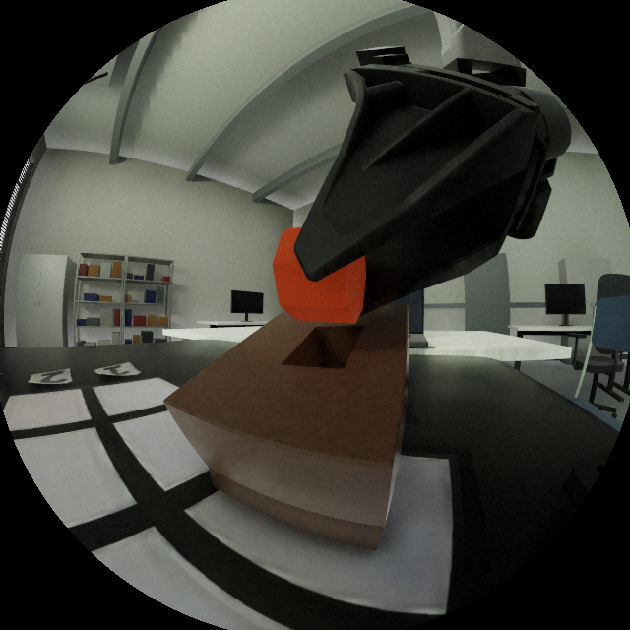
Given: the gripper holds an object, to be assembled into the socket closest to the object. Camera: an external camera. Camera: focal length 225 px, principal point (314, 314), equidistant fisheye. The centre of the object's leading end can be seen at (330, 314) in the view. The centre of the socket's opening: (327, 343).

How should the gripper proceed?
Swing the object's tail end 4° to the left and 5° further from the camera, pivoting on its leading end. Move the object 0.0030 m to the left. Then slide it straight in.
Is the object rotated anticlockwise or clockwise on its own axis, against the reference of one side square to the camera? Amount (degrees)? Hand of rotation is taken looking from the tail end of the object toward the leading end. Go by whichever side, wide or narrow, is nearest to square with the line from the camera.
Clockwise, 20°
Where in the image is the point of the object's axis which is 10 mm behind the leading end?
(328, 285)
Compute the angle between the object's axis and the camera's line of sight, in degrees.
67°
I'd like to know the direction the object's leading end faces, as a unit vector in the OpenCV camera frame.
[0.11, 0.91, 0.39]
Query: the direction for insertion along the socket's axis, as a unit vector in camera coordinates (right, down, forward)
[0.18, 0.93, 0.31]
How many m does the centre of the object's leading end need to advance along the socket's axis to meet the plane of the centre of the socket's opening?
0.0105 m
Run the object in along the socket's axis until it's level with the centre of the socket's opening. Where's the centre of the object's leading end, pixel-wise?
(335, 342)
